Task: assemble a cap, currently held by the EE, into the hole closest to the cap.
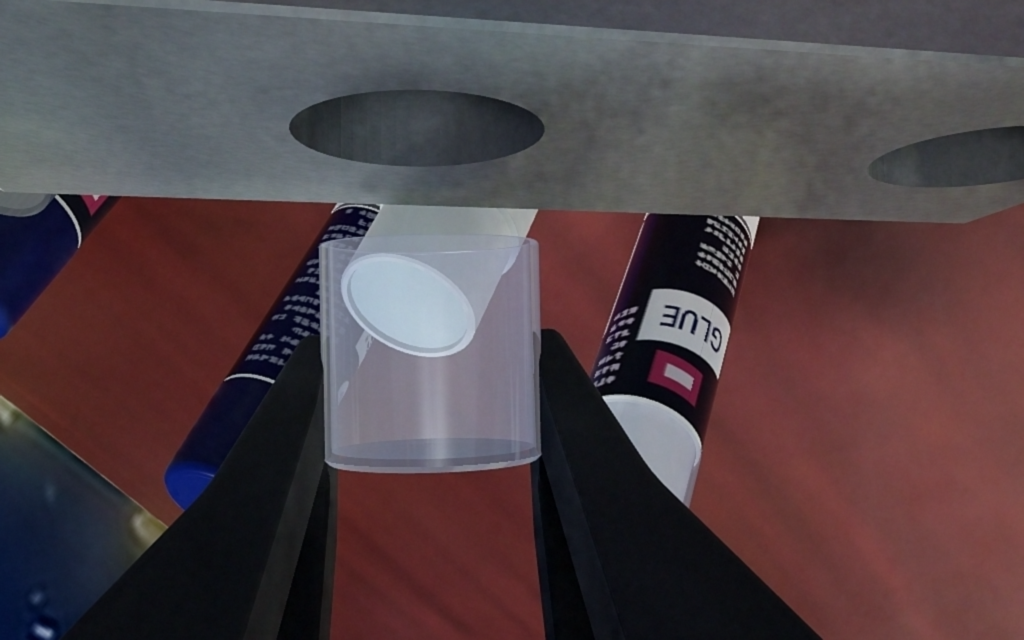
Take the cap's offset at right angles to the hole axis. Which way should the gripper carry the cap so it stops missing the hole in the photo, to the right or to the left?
It should carry it to the left.
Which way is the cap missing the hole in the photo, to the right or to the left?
It's missing it to the right.
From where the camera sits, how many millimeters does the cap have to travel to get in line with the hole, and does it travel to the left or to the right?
1.1 mm, to the left
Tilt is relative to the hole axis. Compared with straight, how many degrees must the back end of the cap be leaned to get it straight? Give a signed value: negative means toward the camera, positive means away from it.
-6°
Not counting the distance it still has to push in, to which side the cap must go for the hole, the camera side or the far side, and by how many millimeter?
To the camera side, 15.4 mm.
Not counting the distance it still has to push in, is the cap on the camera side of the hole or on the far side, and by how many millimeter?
On the far side, 15.4 mm.
